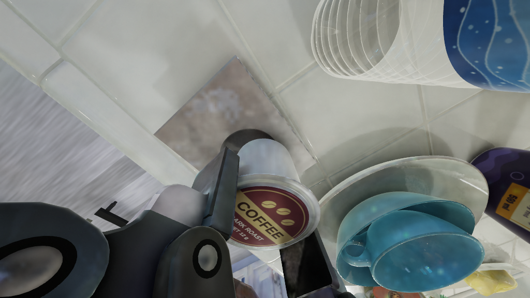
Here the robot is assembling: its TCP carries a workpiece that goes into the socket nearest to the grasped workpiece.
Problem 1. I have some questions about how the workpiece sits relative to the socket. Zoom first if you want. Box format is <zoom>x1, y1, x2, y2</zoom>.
<zoom>200, 120, 350, 270</zoom>
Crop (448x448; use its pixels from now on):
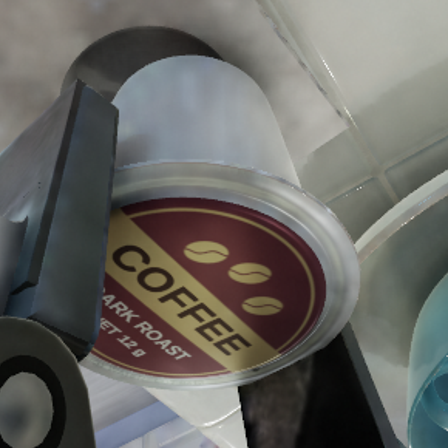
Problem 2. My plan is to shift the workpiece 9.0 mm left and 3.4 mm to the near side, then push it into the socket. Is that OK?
Not yet. Swing the workpiece's rear end 5 deg right and 3 deg to the near side, pivoting on its leading end. Then make that move, and push it straight in.
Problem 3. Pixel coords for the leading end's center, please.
(190, 124)
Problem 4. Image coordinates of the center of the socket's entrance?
(150, 110)
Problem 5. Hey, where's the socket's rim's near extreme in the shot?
(142, 25)
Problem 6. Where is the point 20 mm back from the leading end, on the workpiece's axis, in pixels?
(189, 182)
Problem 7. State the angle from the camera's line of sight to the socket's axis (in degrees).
29 deg
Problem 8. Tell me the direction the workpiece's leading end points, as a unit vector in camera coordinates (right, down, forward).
[0.00, -0.49, 0.87]
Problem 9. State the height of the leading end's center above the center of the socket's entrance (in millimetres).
2.1 mm
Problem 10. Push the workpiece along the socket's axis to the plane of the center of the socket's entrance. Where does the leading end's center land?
(189, 120)
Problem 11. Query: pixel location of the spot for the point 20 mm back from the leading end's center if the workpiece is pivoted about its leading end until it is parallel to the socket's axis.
(198, 177)
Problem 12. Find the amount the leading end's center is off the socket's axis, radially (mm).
9.6 mm
